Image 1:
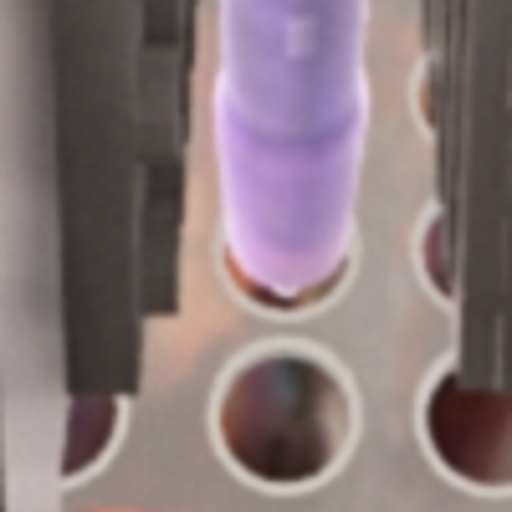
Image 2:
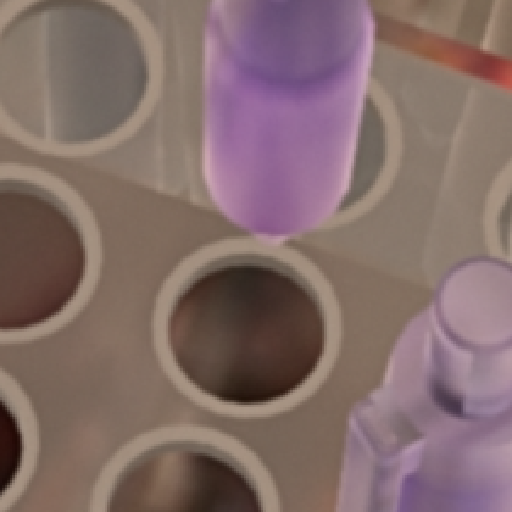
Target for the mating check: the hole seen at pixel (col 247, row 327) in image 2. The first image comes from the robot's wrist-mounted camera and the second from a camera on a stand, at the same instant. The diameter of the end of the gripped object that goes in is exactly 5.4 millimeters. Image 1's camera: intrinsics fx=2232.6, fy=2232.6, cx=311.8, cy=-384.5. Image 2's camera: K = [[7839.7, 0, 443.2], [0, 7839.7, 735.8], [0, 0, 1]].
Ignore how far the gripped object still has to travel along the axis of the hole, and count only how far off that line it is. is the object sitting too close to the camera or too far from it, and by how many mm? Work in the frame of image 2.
too far from the camera, 5.3 mm
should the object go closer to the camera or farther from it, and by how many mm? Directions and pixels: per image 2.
closer to the camera, 5.3 mm
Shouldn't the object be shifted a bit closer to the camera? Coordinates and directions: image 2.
Yes
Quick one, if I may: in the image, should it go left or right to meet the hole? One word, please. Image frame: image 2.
left
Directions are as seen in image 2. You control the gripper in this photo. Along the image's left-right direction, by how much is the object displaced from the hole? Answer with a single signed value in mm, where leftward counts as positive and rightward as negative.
-1.2 mm
